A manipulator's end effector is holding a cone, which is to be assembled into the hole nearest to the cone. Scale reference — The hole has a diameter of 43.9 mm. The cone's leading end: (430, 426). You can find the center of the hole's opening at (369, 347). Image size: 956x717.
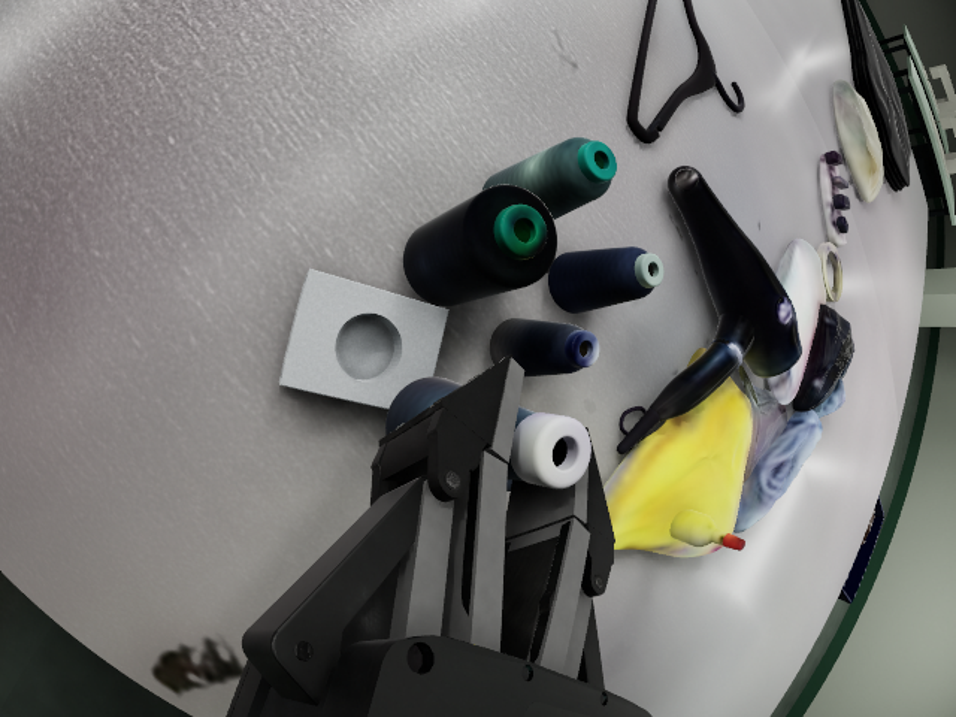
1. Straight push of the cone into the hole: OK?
Not yet. Swing the cone's back end 3° left and 4° down in the image, pivoting on its leading end. Shift the cone 3.5 mm left and 33.0 mm up in the image. Then push it straight in.
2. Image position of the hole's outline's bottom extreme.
(369, 382)
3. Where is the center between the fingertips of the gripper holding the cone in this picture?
(520, 416)
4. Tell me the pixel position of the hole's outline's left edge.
(335, 348)
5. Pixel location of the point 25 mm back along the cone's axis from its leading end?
(456, 431)
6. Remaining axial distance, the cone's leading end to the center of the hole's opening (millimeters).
Can't tell exactly when looking along the axis: roughly 93 to 124 mm. A look from the side would help.
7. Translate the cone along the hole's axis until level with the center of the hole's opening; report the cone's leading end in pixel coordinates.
(375, 399)
